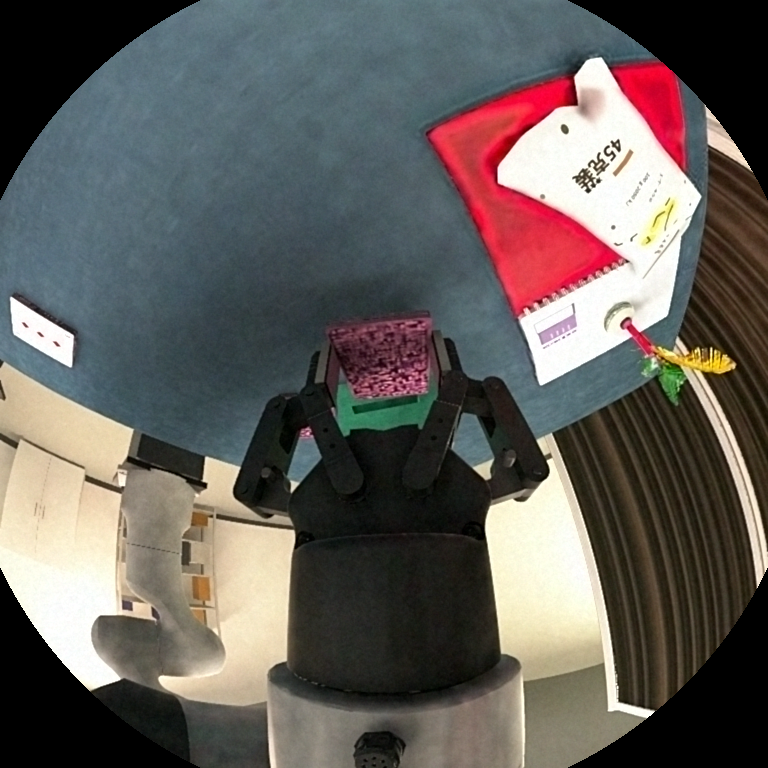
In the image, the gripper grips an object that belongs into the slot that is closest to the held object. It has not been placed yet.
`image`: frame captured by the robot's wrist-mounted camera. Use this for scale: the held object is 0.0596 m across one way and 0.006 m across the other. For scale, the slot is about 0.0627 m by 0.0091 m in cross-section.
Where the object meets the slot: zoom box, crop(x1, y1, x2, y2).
crop(280, 260, 490, 470)
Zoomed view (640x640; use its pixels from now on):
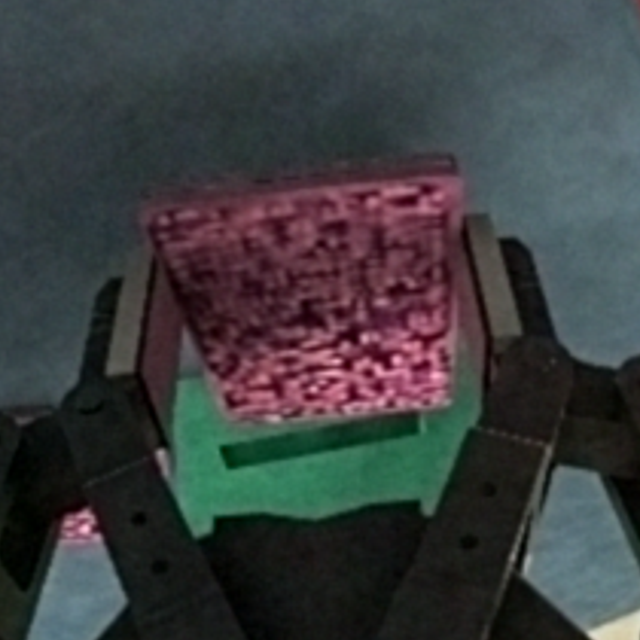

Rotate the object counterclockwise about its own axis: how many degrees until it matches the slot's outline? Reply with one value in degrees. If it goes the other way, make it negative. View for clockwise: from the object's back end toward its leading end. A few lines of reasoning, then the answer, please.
Across its leading end, its midline runs from (229, 416) to (448, 395)
Matched to the slot, that would run from (230, 426) to (446, 385)
So it's rolled about 6° clockwise
So: 6

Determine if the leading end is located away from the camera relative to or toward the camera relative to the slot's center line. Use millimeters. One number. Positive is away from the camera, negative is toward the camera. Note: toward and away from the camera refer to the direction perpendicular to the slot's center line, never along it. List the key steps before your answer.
Leading end at (338, 406), slot at (320, 439)
Gap along the axis ≈ 31.9 mm
Pushed straight in, it lands at (348, 464)
Its miss has a component of 29.8 px toward the camera
Scale that way ≈ 2.91 px/mm
Offset = 29.8 / 2.91 = 10.2 mm
So: -10.2

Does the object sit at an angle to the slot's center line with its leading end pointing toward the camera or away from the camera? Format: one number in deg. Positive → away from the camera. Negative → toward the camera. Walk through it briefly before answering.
Leading end at (338, 406)
50 mm back along its center line: (319, 301)
If it were straight, that would be at (317, 282)
The difference has a component of 17.9 px toward the camera
At about 3.49 px/mm, that's 17.9 / 3.49 = 5.1 mm
Its back end leans asin(5.1 / 50) = 6° that way, so its leading end points away from the camera
So: 6

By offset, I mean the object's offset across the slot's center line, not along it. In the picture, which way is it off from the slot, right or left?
right

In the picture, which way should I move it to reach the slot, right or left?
left

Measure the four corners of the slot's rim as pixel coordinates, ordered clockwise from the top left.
(217, 446), (420, 407), (426, 432), (220, 471)

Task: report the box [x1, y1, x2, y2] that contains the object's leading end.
[229, 385, 449, 426]

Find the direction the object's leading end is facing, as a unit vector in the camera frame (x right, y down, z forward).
[0.10, 0.48, 0.87]

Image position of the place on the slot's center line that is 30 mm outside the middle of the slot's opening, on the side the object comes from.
(308, 383)
